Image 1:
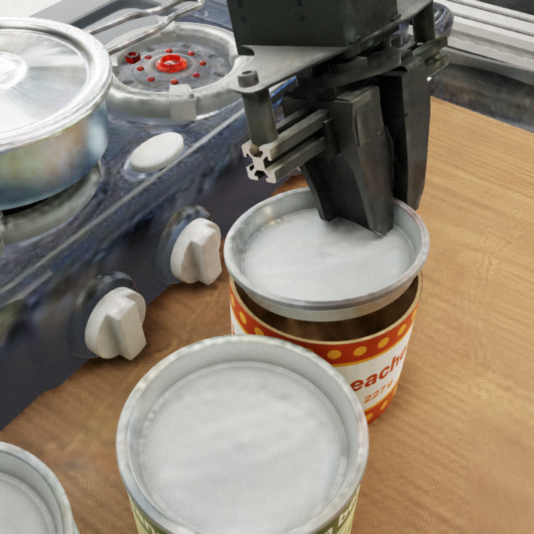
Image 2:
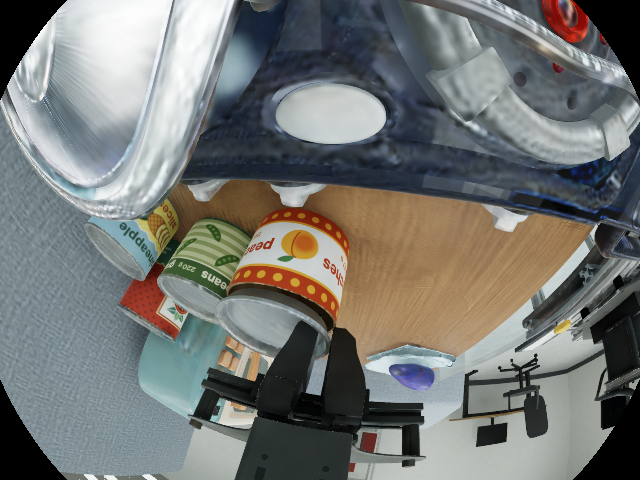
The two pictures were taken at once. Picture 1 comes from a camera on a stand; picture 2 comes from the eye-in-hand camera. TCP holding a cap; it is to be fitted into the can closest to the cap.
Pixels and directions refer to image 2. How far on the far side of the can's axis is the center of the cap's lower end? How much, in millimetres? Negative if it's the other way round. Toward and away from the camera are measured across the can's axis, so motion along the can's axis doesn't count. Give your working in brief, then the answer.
Image 2: leading end at [274, 322], can at [279, 313]
Image 1: leading end at [326, 261], can at [325, 271]
Let g be the gap along the axis, d the offset away from image 2's camera, and s the offset to the right in image 2
s ≈ -0.8 mm
In image 2 it looks 5.9 mm out along the axis: 0.93 g + 0.36 d = 5.9
In image 1 it looks 3.4 mm out along the axis: 0.71 g - 0.52 d + 0.48 s = 3.4
Solving: g = 6.0 mm, d = 0.9 mm
So: +0.9

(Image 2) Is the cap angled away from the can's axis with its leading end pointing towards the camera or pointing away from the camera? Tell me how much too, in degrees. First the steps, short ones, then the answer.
If it were straight, the cap would be seen about 71° from end-on
It's seen about 62° from end-on
Its tail end leans 71 - 62 = 9° towards the camera, so its leading end points away from the camera
So: 9° away
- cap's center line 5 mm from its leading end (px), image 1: [325, 249]
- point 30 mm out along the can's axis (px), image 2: [263, 362]
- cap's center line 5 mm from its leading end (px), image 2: [272, 330]
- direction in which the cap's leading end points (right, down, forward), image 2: [0.18, -0.62, 0.76]
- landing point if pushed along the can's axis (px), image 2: [278, 313]
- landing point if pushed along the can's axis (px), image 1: [325, 273]

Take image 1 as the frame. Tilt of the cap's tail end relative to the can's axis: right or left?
left
